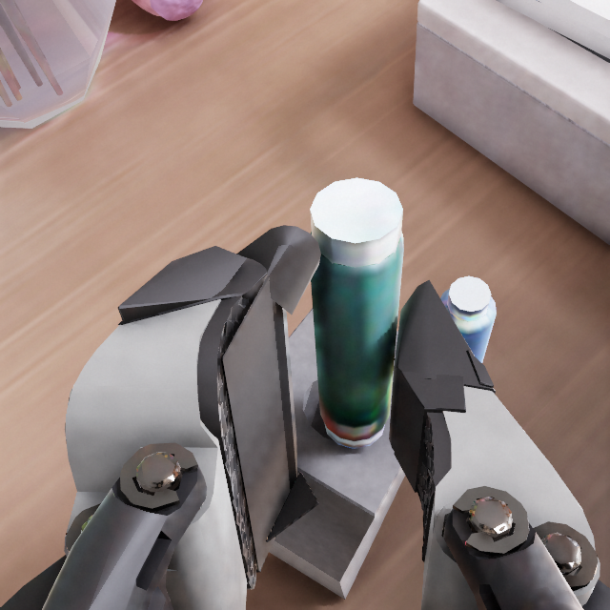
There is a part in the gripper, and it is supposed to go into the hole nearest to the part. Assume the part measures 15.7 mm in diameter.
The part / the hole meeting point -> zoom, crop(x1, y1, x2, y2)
crop(200, 210, 560, 570)
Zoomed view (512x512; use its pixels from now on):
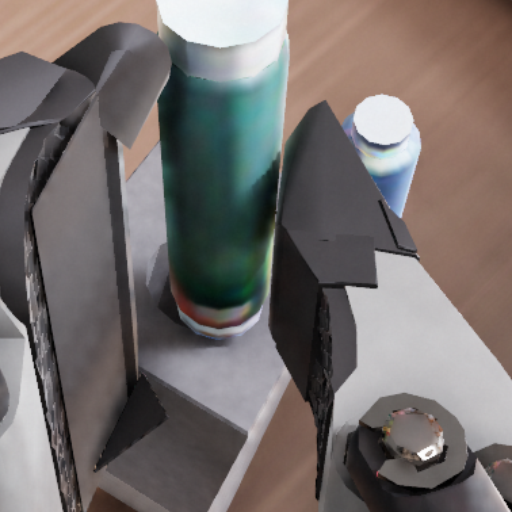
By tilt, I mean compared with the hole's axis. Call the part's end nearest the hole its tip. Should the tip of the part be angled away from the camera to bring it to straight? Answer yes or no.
no
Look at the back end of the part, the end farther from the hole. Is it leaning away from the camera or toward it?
Toward it
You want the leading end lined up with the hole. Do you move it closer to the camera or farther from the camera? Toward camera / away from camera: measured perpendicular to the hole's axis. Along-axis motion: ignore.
Farther
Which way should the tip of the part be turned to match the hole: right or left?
Left
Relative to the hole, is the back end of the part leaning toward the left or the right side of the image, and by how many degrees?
Toward the left side, 10.3 degrees
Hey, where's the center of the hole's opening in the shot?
(203, 281)
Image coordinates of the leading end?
(219, 299)
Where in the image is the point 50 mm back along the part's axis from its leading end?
(221, 100)
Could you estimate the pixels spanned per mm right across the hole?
6.0
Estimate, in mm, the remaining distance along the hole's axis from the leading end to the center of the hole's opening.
3.2 mm
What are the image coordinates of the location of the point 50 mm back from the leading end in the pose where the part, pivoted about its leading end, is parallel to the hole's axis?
(306, 82)
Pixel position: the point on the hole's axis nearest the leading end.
(207, 271)
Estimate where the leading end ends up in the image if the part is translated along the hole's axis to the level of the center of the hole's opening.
(215, 310)
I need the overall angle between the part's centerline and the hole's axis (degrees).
13.2°
